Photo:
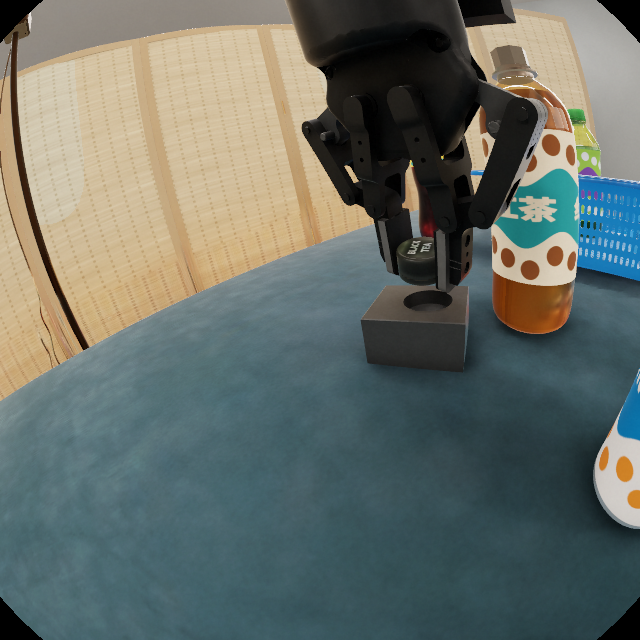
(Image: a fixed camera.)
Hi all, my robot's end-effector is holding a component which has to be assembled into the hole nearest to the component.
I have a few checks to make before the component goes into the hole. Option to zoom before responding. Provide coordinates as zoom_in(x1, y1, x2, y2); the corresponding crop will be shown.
zoom_in(380, 210, 490, 320)
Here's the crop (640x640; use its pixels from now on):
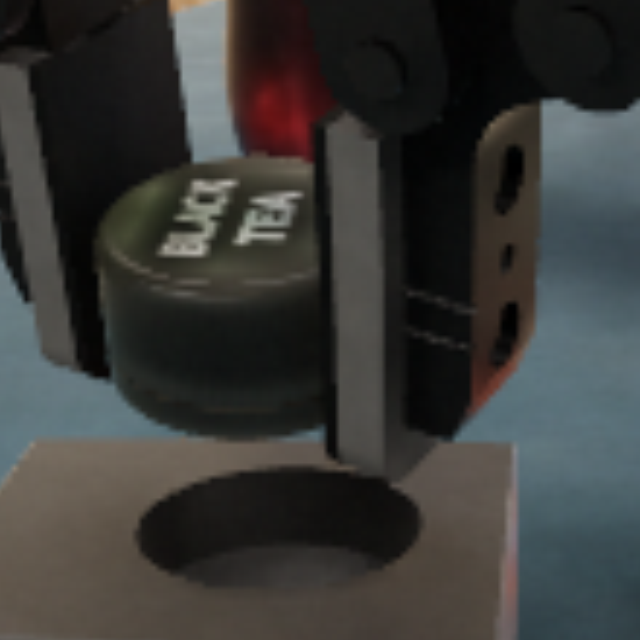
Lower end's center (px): (253, 356)
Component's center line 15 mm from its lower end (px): (240, 228)
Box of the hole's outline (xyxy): [135, 467, 421, 589]
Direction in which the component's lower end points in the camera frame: [0.28, 0.74, 0.61]
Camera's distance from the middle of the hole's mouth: 18.6 cm
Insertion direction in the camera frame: [0.21, 0.88, 0.43]
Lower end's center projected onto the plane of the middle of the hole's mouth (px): (266, 529)

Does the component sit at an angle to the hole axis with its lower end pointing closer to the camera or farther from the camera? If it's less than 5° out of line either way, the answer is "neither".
Farther

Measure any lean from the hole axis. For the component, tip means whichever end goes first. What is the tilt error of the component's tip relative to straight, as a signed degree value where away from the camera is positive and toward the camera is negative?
+14°
